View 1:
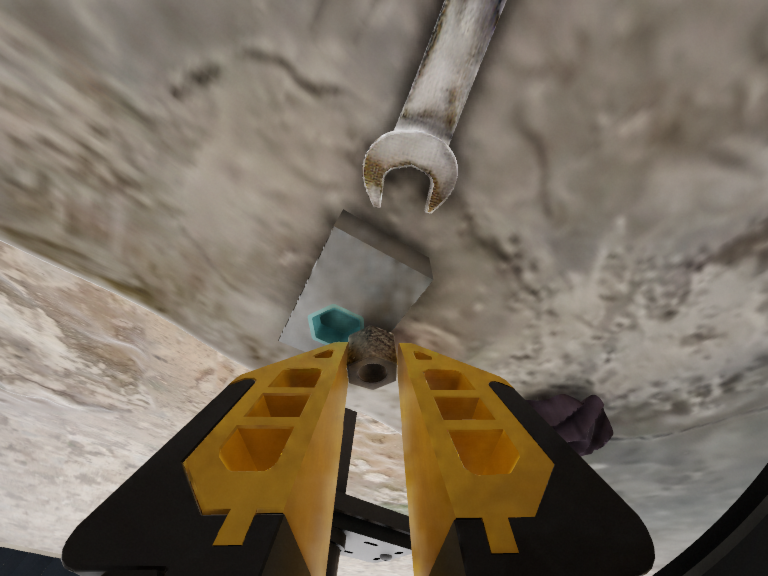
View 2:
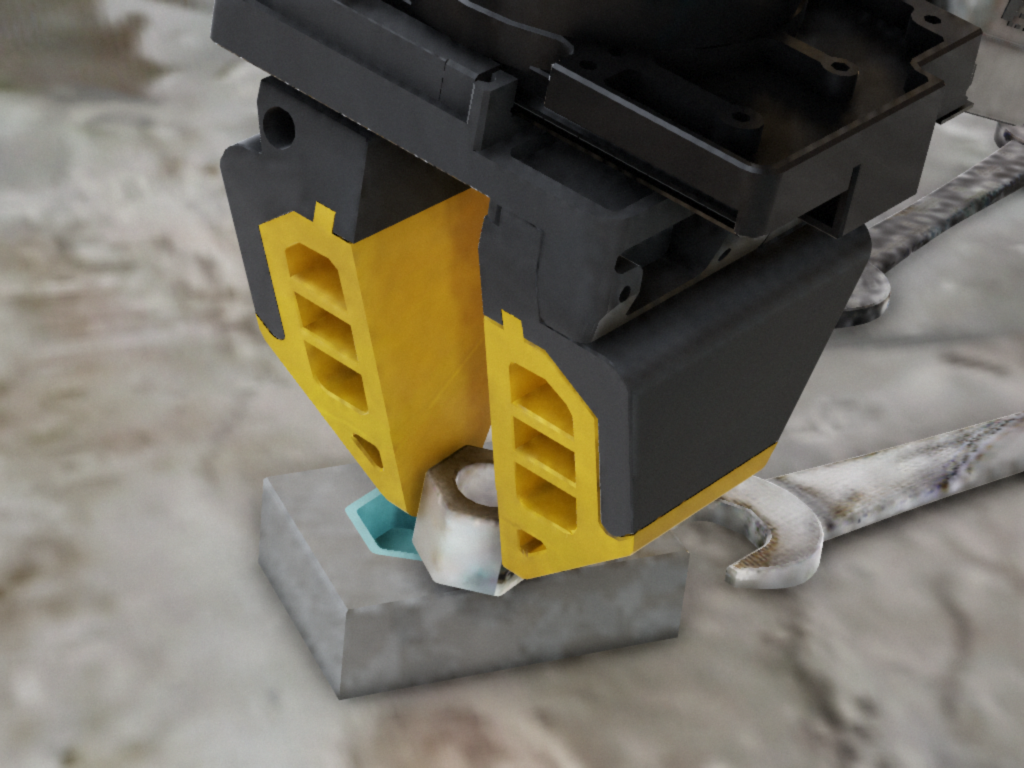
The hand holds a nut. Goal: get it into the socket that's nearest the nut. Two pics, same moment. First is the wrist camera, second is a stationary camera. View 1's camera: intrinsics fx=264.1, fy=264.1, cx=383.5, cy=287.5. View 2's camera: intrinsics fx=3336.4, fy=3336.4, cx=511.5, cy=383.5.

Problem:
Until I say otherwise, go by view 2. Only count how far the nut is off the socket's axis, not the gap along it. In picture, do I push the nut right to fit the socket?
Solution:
No
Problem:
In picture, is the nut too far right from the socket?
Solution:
Yes
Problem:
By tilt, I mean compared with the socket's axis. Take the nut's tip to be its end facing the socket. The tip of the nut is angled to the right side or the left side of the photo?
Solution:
It is angled to the left side.
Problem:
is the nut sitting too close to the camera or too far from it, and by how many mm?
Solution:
too close to the camera, 11.8 mm
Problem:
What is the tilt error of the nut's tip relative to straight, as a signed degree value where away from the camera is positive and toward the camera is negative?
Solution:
+4°
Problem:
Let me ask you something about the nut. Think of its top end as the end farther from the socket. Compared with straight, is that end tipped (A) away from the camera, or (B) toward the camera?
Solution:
B
